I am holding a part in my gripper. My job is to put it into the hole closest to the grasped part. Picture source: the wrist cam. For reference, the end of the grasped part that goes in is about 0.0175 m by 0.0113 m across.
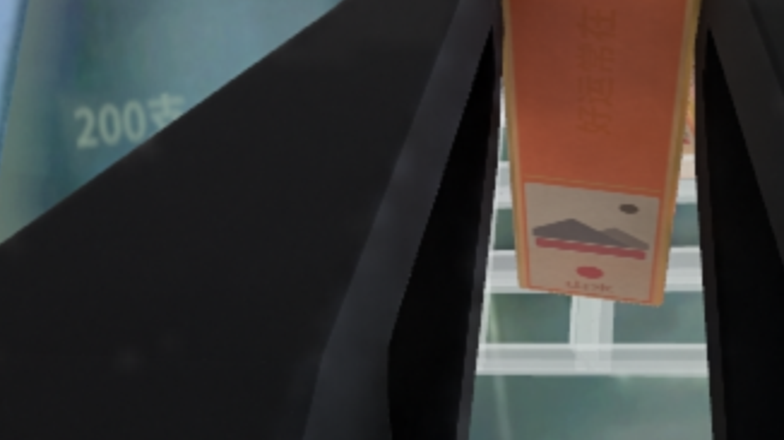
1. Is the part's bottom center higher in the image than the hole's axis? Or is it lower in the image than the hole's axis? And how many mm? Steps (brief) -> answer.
Bottom at (594, 257), hole at (642, 297)
Gap along the axis ≈ 28.7 mm
Pushed straight in, it lands at (640, 326)
Its miss has a component of 28.3 px toward the bottom of the picture
Scale that way ≈ 6.96 px/mm
Offset = 28.3 / 6.96 = 4.1 mm
=> 4.1 mm lower
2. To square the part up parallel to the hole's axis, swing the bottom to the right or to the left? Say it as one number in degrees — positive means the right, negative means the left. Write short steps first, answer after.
Bottom at (594, 257)
50 mm back along its center line: (601, 36)
If it were straight, that would be at (477, 81)
The difference has a component of 122.3 px to the right
At about 10.44 px/mm, that's 122.3 / 10.44 = 11.7 mm
Its back end leans asin(11.7 / 50) = 14° that way, so its bottom points to the left
=> 14
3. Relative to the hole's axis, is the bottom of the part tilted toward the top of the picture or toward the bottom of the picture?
Down
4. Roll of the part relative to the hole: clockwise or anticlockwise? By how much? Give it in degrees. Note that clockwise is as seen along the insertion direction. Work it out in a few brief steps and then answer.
Across its bottom, its midline runs from (523, 248) to (666, 266)
Matched to the hole, that would run from (523, 252) to (667, 262)
So it's rolled about 4° clockwise
=> 4 deg clockwise
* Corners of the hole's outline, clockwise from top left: (579, 253), (710, 251), (708, 343), (574, 343)
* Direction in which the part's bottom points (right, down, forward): [0.08, 0.50, 0.86]
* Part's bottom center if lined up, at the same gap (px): (597, 225)
